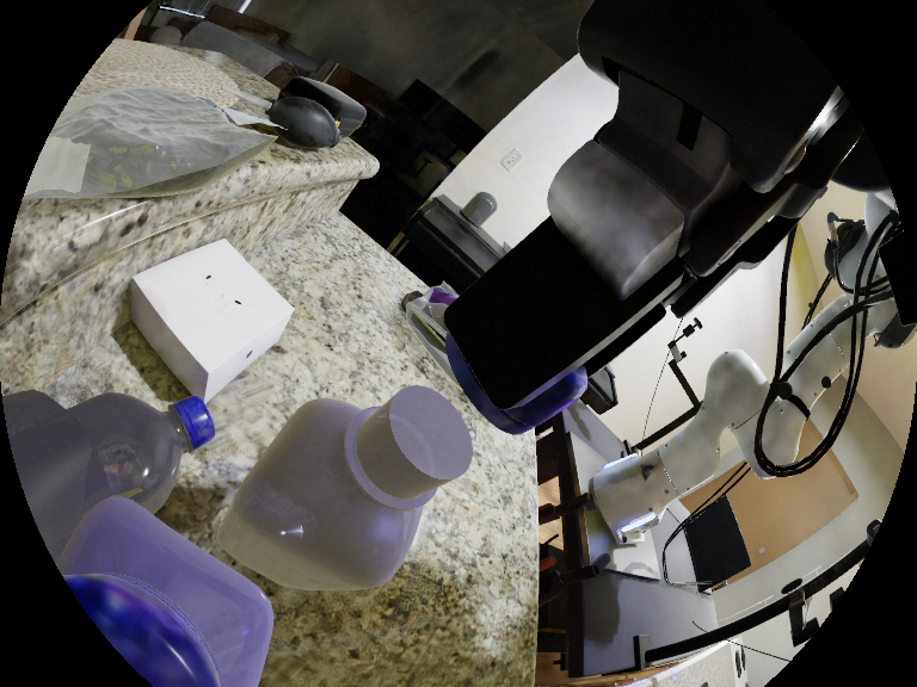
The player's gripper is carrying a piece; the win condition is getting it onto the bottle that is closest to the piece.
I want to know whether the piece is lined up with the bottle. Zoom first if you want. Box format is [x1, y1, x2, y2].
[330, 280, 570, 520]
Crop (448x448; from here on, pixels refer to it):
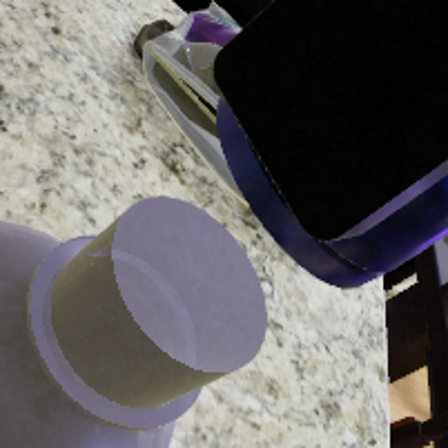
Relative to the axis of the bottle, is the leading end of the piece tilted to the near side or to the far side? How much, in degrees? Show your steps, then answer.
Leading end at [301, 182]
10 mm back along its center line: [363, 139]
If it were straight, that would be at [359, 137]
The difference has a component of 2.1 px to the far side
At about 2.78 px/mm, that's 2.1 / 2.78 = 0.8 mm
Its tail end leans asin(0.8 / 10) = 5° that way, so its leading end points to the near side
=> 5° to the near side
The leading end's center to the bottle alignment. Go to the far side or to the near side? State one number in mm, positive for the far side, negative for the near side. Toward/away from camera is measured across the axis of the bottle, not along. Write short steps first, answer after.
Leading end at [301, 182], bottle at [196, 280]
Gap along the axis ≈ 16.7 mm
Pushed straight on, it lands at [217, 245]
Its miss has a component of 37.3 px to the far side
Scale that way ≈ 4.57 px/mm
Offset = 37.3 / 4.57 = 8.2 mm
=> -8.2
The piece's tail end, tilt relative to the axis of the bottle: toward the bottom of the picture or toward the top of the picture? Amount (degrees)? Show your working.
Leading end at [301, 182]
10 mm back along its center line: [363, 139]
If it were straight, that would be at [359, 137]
The difference has a component of 3.5 px toward the bottom of the picture
At about 8.21 px/mm, that's 3.5 / 8.21 = 0.4 mm
Its tail end leans asin(0.4 / 10) = 2° that way, so its leading end points toward the top of the picture
=> 2° down
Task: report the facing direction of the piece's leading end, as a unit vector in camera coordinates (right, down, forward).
[-0.72, 0.57, 0.40]
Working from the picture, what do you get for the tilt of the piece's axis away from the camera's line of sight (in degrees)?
67
